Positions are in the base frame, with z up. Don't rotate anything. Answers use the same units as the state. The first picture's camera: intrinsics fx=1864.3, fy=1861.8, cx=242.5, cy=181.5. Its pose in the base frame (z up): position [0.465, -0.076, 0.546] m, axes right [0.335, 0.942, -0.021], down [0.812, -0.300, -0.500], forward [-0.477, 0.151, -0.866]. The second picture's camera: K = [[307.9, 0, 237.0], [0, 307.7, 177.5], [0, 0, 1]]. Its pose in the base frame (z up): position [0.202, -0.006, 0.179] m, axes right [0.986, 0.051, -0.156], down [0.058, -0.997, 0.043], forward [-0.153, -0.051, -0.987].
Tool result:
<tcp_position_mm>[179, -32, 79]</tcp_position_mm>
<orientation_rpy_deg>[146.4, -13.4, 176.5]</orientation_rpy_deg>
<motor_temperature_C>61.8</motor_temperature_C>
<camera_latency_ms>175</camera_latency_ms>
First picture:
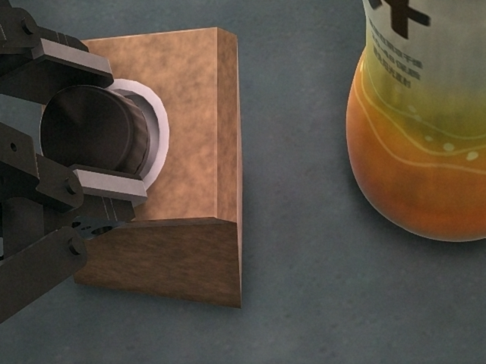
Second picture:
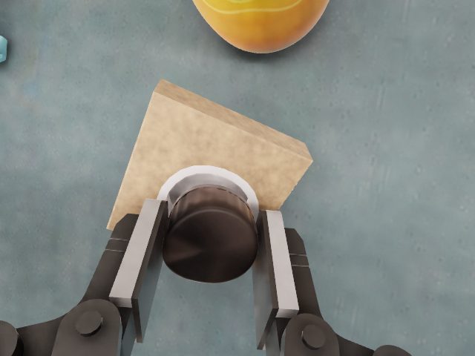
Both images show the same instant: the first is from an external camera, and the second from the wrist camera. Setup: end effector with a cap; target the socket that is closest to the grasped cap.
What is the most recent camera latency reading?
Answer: 175 ms

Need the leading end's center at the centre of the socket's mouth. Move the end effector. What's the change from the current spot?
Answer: [-3, 4, -4]

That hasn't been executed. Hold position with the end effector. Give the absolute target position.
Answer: [179, -32, 79]
